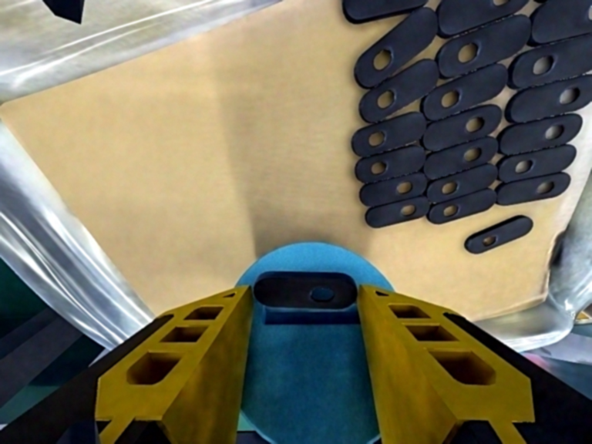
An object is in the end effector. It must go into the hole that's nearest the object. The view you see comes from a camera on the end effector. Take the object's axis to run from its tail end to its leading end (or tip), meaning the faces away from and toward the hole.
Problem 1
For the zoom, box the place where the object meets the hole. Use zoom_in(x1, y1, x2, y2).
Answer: zoom_in(230, 190, 440, 400)
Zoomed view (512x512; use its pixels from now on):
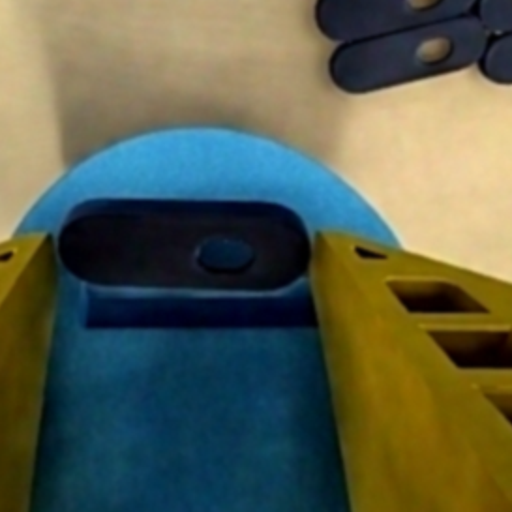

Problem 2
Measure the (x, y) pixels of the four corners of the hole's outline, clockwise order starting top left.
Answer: [81, 279], [325, 277], [337, 326], [75, 328]

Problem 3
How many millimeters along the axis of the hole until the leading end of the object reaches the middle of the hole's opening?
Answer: 10 mm

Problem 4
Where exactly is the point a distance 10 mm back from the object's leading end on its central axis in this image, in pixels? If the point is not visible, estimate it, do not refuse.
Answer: [182, 247]

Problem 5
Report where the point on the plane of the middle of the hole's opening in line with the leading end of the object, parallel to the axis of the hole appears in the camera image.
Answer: [182, 300]

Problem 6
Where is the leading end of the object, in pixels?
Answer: [182, 283]

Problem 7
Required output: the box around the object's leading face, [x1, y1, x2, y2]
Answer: [86, 272, 283, 295]

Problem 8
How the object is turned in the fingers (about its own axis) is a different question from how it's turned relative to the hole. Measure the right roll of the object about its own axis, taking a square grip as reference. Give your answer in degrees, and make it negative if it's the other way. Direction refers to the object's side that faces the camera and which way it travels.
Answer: -1

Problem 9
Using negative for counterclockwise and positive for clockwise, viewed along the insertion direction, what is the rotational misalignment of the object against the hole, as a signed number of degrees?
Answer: +2°

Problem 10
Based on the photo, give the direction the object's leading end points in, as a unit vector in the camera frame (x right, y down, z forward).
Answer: [0.02, 0.91, 0.42]

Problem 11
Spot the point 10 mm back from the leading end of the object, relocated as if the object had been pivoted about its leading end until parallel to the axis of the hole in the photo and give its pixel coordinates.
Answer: [182, 263]

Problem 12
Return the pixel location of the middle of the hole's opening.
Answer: [203, 302]

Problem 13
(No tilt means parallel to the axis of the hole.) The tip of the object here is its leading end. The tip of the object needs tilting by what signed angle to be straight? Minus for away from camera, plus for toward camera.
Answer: -21°

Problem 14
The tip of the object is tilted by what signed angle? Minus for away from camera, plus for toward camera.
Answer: +21°

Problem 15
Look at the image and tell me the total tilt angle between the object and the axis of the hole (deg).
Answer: 21
